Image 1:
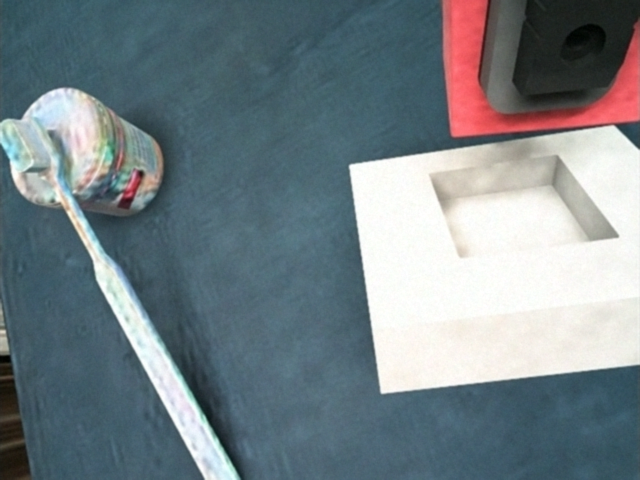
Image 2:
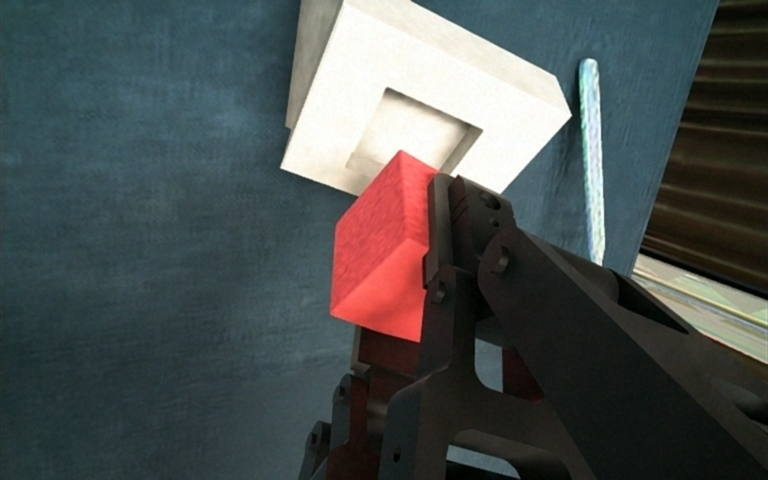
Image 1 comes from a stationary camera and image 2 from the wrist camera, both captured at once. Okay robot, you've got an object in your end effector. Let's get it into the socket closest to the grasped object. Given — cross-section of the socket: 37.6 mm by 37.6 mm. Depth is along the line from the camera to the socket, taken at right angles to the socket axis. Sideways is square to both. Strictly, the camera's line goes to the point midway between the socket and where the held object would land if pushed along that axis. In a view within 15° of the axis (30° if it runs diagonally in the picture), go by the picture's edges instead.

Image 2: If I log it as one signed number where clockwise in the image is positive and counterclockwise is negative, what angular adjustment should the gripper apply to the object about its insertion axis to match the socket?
-10°
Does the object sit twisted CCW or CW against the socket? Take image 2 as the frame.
It sits twisted 10° CW.
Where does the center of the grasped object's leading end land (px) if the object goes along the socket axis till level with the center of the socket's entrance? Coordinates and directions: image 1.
(513, 202)
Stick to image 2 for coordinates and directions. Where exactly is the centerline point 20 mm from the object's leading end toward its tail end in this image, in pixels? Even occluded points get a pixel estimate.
(416, 260)
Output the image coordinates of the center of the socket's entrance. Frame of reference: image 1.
(513, 201)
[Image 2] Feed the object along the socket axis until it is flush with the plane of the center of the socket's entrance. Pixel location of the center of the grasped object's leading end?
(411, 148)
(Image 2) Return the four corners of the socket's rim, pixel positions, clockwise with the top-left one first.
(386, 86), (484, 130), (430, 200), (344, 167)
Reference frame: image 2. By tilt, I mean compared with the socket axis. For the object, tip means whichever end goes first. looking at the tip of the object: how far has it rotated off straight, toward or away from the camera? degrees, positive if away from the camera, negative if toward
+2°
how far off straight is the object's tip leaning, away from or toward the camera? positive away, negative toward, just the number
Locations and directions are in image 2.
+2°
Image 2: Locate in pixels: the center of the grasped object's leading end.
(411, 212)
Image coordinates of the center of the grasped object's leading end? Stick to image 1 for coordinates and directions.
(527, 87)
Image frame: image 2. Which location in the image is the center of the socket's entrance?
(411, 149)
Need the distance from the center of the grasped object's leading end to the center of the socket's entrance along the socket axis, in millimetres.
32.4 mm
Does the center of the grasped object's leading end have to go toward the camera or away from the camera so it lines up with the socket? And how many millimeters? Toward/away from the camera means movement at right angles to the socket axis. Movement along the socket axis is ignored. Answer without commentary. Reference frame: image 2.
away, 0.3 mm
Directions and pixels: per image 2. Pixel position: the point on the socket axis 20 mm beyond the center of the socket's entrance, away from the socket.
(411, 186)
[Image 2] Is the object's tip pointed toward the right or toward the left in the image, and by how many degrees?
Toward the left, 4°
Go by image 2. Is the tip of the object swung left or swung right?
It's swung left.
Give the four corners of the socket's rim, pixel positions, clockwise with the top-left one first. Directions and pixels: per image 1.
(428, 173), (557, 154), (620, 237), (459, 258)
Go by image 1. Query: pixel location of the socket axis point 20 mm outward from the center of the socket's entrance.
(521, 135)
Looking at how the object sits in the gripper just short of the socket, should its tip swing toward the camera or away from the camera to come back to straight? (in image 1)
Its tip should swing 4° toward the camera.
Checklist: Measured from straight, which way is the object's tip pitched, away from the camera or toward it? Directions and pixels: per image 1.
The tip is pitched 4° away from the camera.
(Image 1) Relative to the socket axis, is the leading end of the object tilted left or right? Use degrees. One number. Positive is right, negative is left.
0
